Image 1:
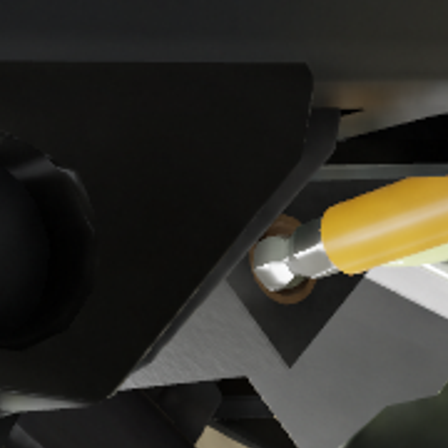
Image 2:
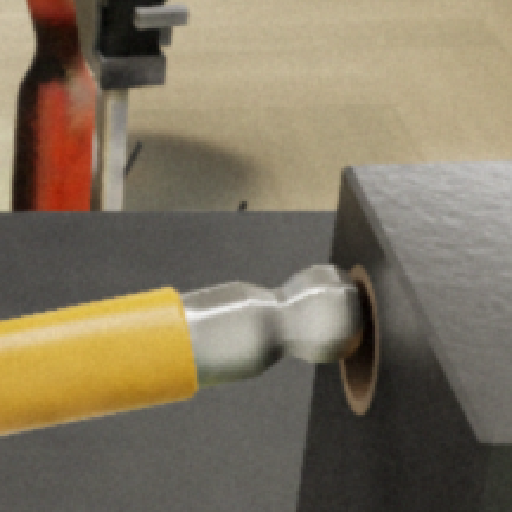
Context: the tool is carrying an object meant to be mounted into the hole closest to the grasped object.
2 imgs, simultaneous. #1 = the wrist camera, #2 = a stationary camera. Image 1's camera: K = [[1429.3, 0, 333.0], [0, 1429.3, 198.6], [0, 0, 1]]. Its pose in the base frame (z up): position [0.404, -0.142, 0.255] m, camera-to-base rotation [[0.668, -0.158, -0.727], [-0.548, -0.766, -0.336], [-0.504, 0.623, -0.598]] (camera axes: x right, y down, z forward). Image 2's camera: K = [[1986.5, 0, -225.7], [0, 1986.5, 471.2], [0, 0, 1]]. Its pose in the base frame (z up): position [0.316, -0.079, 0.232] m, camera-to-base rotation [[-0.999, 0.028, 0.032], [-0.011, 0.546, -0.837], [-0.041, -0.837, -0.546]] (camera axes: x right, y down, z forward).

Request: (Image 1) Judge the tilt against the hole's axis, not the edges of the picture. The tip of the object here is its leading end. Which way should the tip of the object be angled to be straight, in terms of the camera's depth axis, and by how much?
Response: Away from the camera, 9°
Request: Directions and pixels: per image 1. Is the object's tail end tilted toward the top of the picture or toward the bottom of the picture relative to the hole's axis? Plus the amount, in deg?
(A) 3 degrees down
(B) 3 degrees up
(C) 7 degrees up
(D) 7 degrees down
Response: C
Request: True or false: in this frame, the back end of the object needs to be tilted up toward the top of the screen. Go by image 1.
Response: False
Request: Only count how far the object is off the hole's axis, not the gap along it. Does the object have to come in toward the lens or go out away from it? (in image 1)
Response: out
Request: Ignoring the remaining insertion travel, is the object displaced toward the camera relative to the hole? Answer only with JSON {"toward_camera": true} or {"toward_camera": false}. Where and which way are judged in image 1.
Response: {"toward_camera": true}
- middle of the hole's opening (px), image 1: (285, 259)
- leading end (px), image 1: (266, 267)
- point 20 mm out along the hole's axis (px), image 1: (407, 234)
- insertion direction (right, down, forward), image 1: [-0.67, 0.16, 0.73]
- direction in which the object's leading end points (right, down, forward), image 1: [-0.74, 0.28, 0.61]
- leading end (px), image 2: (355, 307)
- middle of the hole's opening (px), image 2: (358, 340)
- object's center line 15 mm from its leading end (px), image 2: (134, 352)
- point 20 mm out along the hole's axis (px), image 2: (66, 348)
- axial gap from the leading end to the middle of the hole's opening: 1 mm
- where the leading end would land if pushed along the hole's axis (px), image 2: (369, 307)
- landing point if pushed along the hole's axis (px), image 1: (261, 268)
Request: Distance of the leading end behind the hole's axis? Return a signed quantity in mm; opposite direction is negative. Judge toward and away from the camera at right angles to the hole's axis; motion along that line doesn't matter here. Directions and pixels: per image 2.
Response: -3
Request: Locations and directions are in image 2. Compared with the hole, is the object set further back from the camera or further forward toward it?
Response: Further forward
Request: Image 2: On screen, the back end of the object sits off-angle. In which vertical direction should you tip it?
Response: Up
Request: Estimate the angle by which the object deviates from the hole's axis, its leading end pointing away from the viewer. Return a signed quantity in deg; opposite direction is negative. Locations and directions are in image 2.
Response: -5
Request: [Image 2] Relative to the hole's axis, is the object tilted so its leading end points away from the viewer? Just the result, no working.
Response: no
